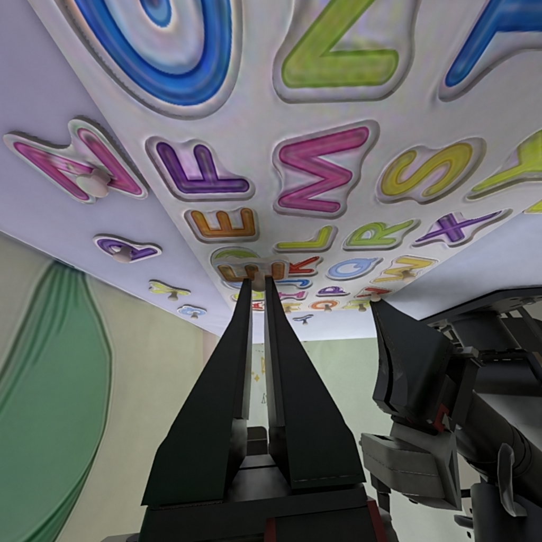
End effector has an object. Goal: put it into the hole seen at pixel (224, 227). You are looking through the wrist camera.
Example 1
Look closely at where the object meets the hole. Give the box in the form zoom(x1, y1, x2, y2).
zoom(140, 150, 340, 350)
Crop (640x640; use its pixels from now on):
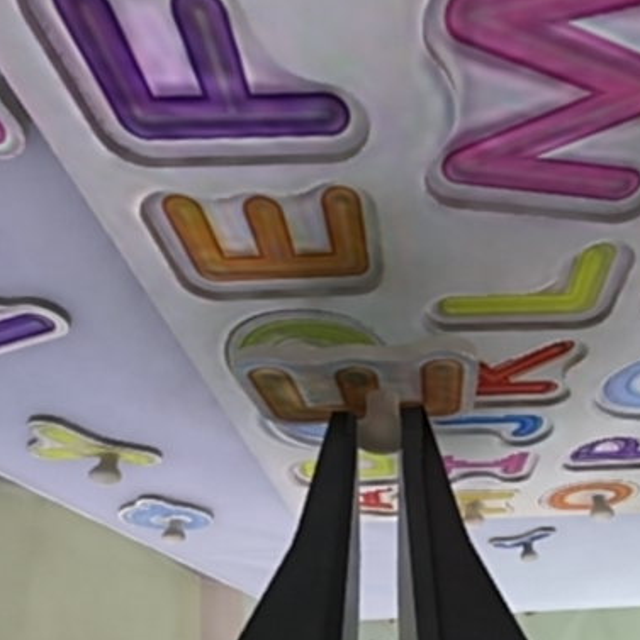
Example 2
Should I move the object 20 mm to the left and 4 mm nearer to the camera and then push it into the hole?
Not yet. Tilt the object's rear end 4 degrees nearer to the camera, pivoting on its leading end. Then make that move, and guide it straight in.
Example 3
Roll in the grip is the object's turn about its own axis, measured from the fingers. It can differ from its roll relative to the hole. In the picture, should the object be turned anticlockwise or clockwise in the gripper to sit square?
clockwise
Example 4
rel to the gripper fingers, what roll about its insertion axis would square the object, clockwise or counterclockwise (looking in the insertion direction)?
clockwise
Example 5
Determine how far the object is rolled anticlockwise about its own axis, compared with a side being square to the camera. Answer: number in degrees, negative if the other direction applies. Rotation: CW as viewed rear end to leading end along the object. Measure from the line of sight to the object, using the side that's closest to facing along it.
8
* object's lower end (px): (361, 379)
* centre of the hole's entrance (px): (271, 249)
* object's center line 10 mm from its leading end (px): (360, 426)
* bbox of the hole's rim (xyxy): [142, 182, 384, 301]
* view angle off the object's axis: 63 degrees
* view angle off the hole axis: 46 degrees
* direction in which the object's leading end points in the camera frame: [-0.03, -0.90, 0.44]
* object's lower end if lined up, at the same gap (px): (255, 358)
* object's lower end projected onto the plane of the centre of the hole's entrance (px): (364, 275)
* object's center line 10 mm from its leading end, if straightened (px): (360, 424)
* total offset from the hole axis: 20 mm
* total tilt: 4 degrees
